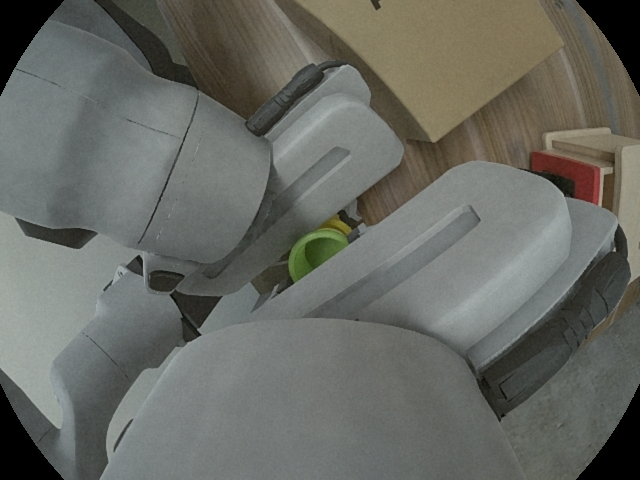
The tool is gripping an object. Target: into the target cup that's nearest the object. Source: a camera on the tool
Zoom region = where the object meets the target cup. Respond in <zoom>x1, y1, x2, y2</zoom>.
<zoom>280, 200, 400, 320</zoom>
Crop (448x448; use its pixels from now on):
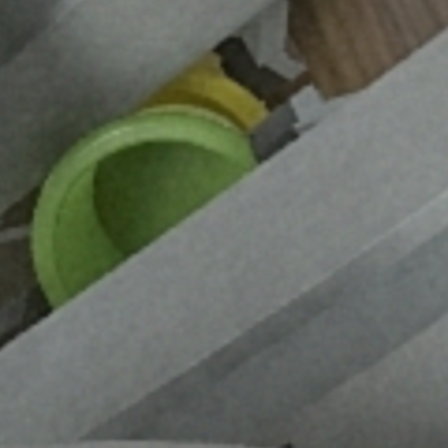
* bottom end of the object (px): (177, 191)
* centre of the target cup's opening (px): (170, 179)
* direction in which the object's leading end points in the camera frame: [0.08, -0.25, 0.97]
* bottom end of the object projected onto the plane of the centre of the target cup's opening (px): (181, 172)
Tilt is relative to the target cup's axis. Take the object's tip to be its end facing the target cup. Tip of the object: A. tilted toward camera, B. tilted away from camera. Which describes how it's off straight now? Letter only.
B
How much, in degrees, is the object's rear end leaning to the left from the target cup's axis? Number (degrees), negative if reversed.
-1
